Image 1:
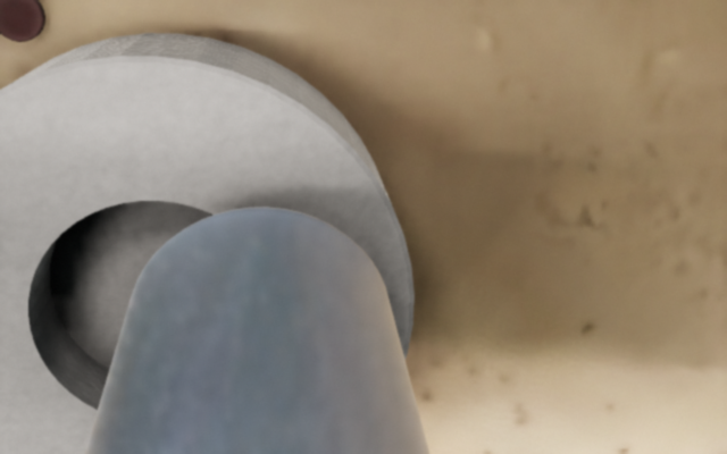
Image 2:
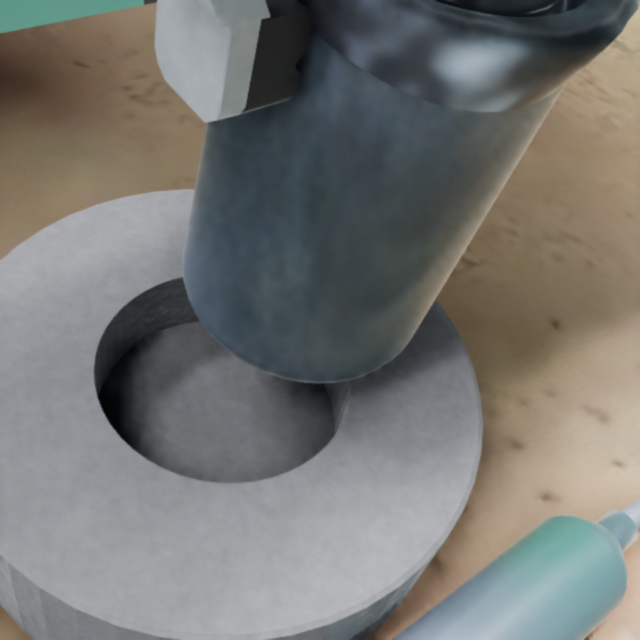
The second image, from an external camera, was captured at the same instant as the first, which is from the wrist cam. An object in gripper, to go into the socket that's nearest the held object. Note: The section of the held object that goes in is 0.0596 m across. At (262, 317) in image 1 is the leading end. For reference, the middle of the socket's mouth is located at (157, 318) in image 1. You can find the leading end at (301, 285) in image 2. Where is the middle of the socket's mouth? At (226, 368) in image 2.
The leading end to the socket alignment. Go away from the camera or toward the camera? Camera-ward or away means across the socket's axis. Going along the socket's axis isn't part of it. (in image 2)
toward

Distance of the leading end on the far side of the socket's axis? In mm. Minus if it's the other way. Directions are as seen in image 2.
+22

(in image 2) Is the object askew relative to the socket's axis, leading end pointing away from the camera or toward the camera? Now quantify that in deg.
3 degrees away

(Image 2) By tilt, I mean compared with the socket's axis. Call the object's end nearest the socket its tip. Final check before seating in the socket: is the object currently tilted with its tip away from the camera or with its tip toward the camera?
It is tilted with its tip 3° away from the camera.

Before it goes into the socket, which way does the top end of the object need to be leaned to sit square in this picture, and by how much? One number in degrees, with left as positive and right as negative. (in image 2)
4°

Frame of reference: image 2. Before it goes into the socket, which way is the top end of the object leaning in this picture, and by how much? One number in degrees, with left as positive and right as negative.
-4°
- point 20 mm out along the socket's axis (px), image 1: (145, 359)
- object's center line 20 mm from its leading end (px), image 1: (261, 367)
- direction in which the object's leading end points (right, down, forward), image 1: [-0.11, -0.43, 0.90]
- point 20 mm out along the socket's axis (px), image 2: (235, 314)
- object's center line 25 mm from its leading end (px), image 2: (327, 216)
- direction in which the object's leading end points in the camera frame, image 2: [-0.25, 0.58, 0.78]
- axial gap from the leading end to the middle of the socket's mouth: 10 mm
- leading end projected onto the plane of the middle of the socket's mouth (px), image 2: (294, 311)
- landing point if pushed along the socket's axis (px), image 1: (262, 298)
